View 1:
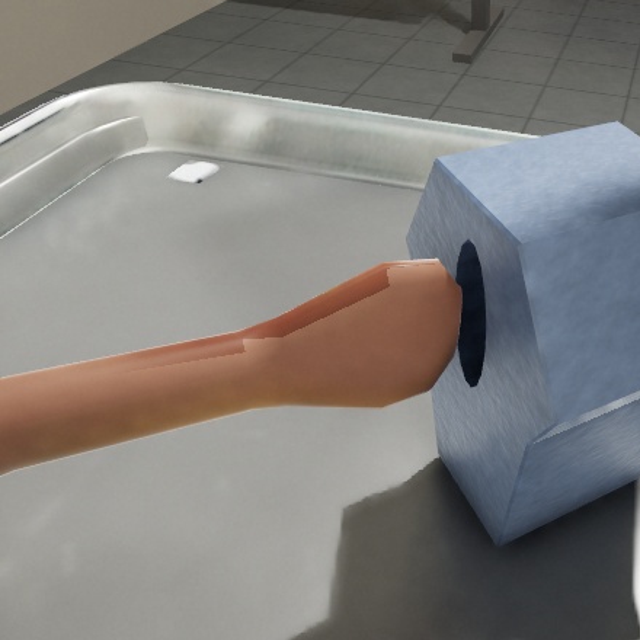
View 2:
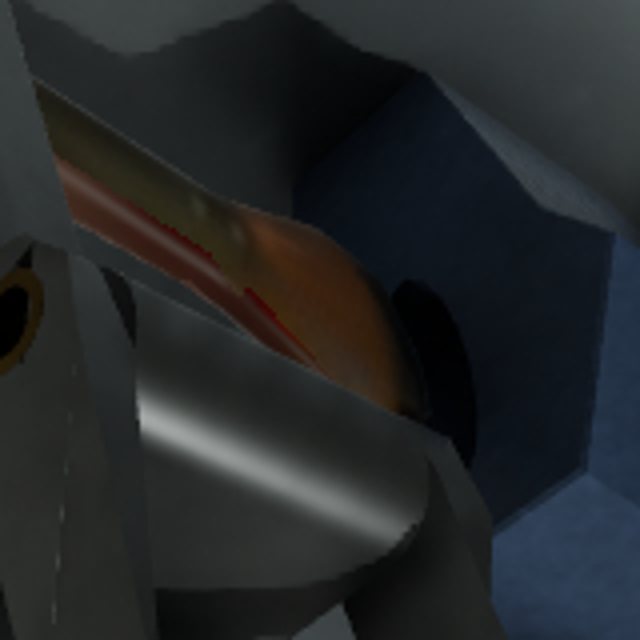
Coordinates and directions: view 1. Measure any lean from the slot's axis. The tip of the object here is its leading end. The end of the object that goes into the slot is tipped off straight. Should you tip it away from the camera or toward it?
toward
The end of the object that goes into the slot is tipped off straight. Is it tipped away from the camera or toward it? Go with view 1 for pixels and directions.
away
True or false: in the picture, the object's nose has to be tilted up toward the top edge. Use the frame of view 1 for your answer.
True
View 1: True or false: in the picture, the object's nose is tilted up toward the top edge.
False
